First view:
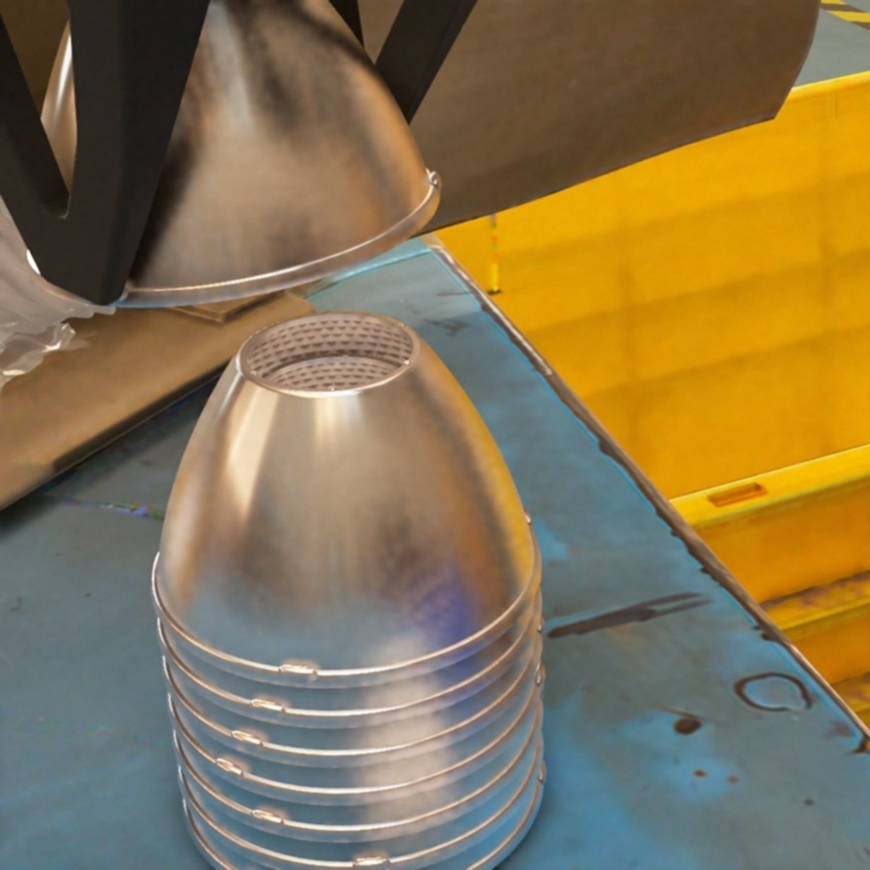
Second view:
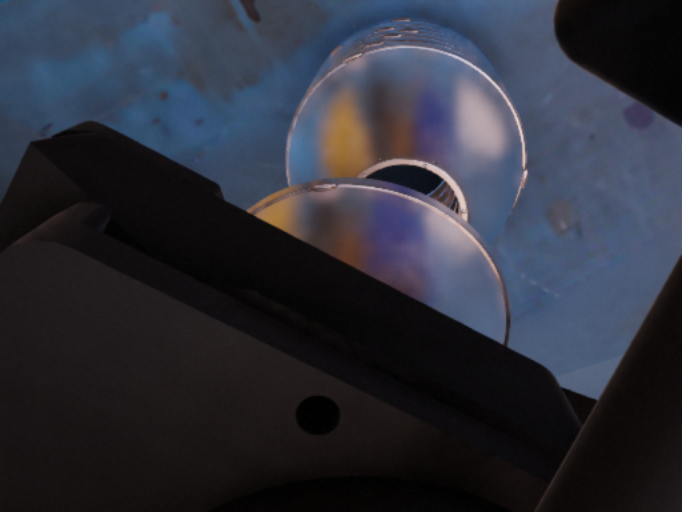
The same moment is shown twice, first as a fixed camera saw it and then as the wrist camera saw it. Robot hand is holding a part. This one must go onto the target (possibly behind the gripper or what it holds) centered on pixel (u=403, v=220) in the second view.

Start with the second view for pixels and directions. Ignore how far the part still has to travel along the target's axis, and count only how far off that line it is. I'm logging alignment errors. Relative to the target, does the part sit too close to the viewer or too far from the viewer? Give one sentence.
It sits too far from the viewer.
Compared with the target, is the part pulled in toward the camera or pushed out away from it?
Pushed out
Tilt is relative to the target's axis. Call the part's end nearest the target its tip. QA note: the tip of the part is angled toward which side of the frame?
Right
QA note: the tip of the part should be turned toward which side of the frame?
Left
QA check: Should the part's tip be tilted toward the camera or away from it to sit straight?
The tip should be tilted 6° away from the camera.
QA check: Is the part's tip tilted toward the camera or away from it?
The tip is tilted 6° toward the camera.
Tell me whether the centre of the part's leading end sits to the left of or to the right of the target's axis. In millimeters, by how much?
Left, 9 mm
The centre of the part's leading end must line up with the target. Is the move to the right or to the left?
Right
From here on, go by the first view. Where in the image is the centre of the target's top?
(330, 349)
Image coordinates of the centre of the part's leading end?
(235, 226)
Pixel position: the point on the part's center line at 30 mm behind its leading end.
(200, 54)
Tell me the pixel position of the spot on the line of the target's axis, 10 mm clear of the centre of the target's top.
(326, 296)
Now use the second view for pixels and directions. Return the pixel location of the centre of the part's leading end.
(355, 316)
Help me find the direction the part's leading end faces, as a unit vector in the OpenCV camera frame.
[0.12, -0.51, 0.85]
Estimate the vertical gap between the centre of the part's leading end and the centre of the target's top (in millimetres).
18 mm
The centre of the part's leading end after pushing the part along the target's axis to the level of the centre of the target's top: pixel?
(359, 281)
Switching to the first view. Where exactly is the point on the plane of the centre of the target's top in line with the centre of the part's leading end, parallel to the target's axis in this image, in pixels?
(244, 322)
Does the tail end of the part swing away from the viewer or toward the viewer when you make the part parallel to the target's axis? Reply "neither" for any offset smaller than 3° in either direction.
Toward
